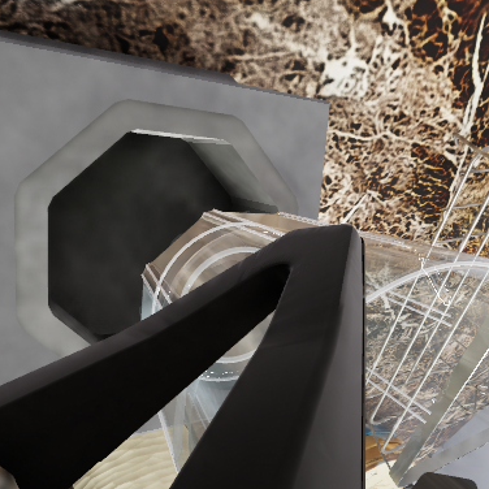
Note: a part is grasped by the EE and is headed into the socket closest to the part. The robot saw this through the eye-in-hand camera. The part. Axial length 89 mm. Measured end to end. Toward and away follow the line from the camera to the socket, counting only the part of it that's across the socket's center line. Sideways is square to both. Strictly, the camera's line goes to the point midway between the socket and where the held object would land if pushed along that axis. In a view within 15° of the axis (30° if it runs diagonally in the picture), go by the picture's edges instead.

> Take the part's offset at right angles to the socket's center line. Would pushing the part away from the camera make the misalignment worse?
Yes
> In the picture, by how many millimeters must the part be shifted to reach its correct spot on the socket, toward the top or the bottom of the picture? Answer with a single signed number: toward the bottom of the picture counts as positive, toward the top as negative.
-4.7 mm
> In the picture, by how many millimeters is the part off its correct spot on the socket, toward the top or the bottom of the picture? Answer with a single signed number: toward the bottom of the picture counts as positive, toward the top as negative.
+4.7 mm
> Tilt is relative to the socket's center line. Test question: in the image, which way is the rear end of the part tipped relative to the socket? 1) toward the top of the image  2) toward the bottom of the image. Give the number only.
2
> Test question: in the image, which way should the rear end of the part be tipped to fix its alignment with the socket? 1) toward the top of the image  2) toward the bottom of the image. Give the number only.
1
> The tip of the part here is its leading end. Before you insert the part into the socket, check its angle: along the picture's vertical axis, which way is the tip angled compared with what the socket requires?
Up
